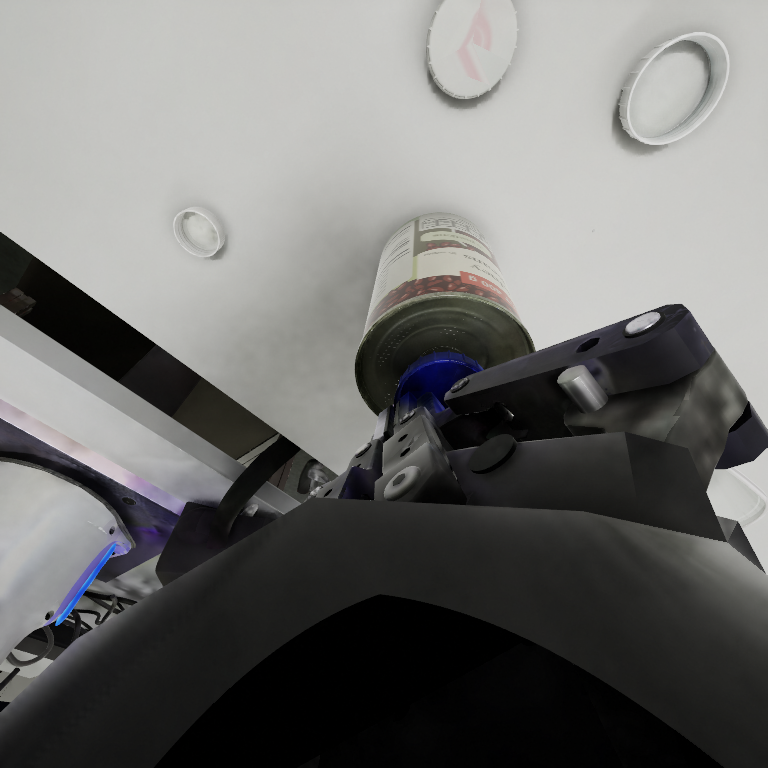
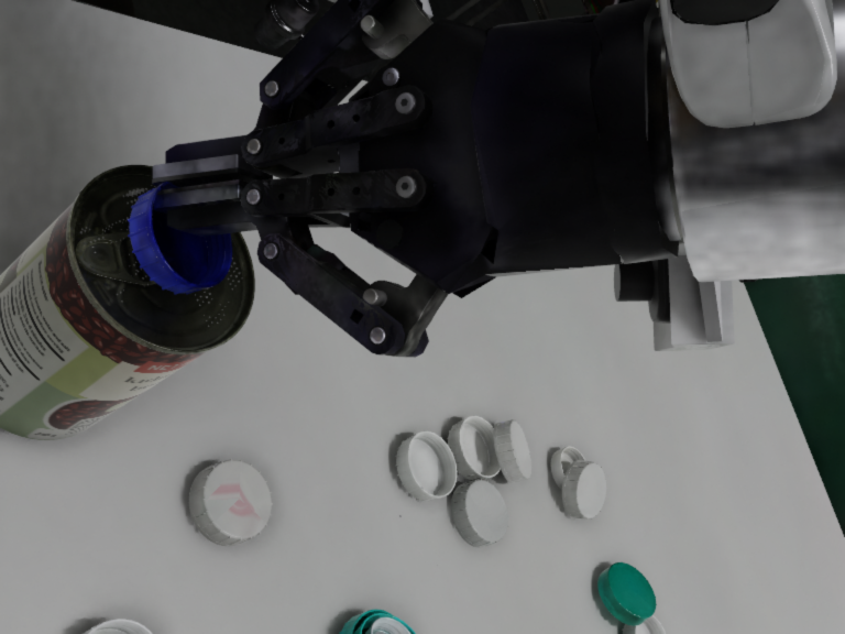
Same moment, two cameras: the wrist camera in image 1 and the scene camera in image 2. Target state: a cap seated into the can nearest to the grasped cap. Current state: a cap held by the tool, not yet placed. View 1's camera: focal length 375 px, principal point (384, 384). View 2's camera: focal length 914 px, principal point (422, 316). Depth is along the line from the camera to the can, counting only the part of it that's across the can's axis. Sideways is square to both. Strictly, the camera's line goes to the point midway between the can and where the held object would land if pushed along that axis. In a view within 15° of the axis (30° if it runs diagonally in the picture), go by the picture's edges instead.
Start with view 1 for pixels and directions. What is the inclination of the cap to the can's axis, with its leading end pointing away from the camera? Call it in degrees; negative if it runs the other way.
14

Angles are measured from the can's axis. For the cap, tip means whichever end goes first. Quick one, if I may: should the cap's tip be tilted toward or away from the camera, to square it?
Toward

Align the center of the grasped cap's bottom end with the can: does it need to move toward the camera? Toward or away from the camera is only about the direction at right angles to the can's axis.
yes

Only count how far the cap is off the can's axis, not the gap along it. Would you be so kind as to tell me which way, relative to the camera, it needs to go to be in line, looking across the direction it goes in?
Toward the camera
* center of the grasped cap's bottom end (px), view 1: (444, 394)
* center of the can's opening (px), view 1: (443, 377)
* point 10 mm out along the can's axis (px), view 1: (444, 392)
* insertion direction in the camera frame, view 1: [0.08, -0.63, 0.77]
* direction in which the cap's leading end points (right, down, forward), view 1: [0.11, -0.42, 0.90]
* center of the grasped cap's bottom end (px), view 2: (169, 242)
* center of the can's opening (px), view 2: (169, 256)
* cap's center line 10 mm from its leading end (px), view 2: (189, 234)
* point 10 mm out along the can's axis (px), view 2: (183, 244)
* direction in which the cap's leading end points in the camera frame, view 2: [-0.84, 0.24, 0.48]
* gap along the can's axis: 6.4 mm
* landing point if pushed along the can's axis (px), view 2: (160, 250)
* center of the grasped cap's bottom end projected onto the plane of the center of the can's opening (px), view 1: (443, 384)

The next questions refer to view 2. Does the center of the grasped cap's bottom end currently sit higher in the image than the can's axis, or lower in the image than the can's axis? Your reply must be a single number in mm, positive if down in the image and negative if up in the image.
-3.7

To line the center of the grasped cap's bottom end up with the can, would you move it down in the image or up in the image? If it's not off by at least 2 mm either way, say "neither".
down
